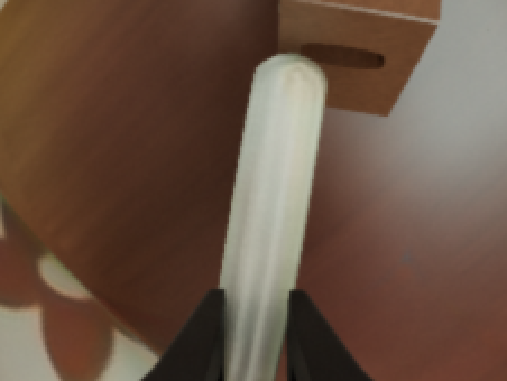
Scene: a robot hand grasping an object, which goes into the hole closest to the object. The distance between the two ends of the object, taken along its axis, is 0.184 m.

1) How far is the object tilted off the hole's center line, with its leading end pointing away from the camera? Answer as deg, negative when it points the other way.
+11

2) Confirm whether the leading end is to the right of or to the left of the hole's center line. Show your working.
Leading end at x=294, y=57, hole at x=342, y=56
Gap along the axis ≈ 1.3 mm
Pushed straight in, it lands at x=295, y=52
Its miss has a component of 47.3 px to the left
Scale that way ≈ 4.13 px/mm
Offset = 47.3 / 4.13 = 11.5 mm
=> left

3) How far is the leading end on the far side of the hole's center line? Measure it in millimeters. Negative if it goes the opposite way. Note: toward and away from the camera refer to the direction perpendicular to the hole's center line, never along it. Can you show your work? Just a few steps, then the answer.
Leading end at x=294, y=57, hole at x=342, y=56
Gap along the axis ≈ 1.3 mm
Pushed straight in, it lands at x=295, y=52
Its miss has a component of 3.5 px further from the camera
Scale that way ≈ 1.8 px/mm
Offset = 3.5 / 1.8 = 1.9 mm
=> +1.9

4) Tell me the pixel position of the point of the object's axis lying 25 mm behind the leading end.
x=279, y=147

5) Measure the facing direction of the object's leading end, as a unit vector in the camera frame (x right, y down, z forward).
[0.16, -0.81, 0.57]

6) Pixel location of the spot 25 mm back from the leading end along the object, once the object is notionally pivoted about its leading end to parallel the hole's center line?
x=276, y=155

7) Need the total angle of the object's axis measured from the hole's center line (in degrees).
11
